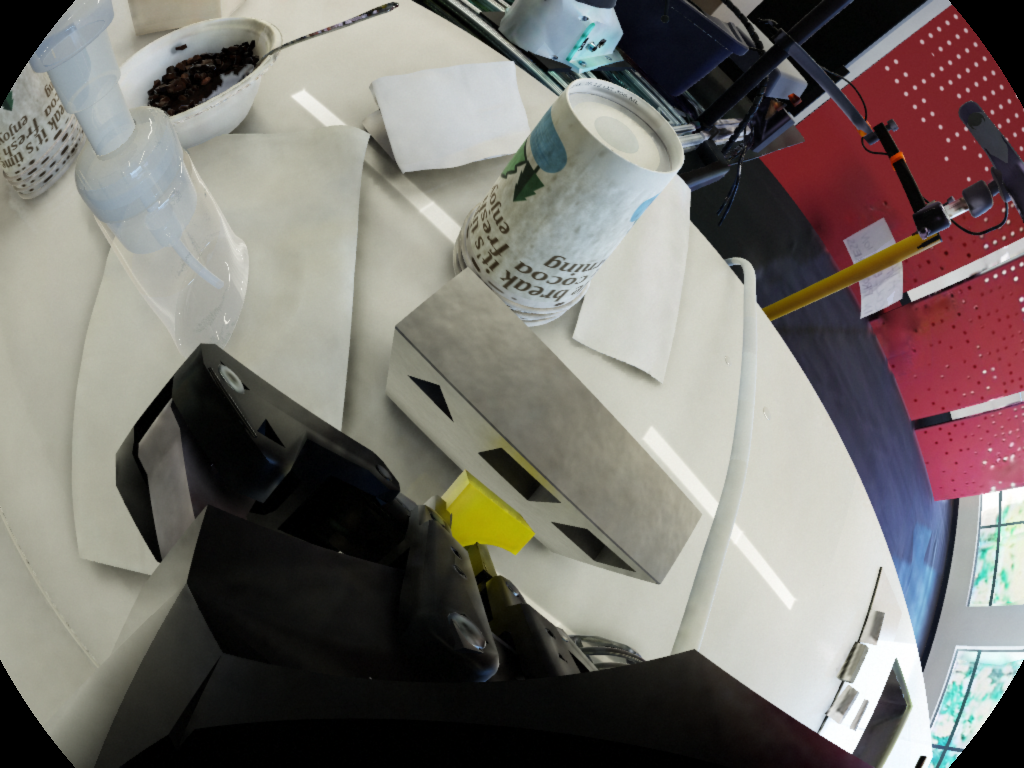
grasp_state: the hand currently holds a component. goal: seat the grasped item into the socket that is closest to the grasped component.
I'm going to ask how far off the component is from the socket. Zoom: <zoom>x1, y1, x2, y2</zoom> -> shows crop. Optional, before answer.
<zoom>390, 390, 590, 590</zoom>
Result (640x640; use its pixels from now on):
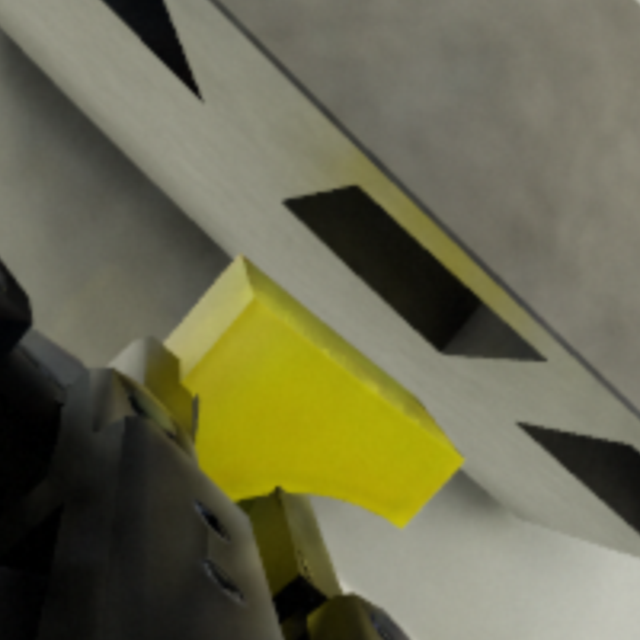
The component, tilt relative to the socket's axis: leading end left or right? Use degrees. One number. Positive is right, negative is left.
0.0
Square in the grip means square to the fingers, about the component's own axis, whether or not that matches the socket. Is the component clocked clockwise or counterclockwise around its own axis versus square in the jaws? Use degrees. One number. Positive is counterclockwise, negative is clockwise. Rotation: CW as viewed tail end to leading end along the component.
0.9
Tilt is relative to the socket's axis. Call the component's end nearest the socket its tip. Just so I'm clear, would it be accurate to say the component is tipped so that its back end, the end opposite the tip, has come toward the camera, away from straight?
No
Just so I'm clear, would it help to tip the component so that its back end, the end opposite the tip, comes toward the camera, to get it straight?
Yes
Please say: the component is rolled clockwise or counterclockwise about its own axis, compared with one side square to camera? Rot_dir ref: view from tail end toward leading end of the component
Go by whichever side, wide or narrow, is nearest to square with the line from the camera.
clockwise
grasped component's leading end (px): [346, 346]
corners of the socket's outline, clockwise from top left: [279, 201], [357, 178], [551, 364], [441, 354]
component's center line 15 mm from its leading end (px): [263, 441]
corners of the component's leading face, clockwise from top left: [244, 246], [418, 388], [468, 462], [254, 291]
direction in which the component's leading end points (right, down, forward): [0.65, -0.75, 0.14]
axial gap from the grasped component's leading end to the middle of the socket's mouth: 11.4 mm
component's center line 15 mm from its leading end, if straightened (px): [262, 442]
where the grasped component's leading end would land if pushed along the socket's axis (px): [408, 275]
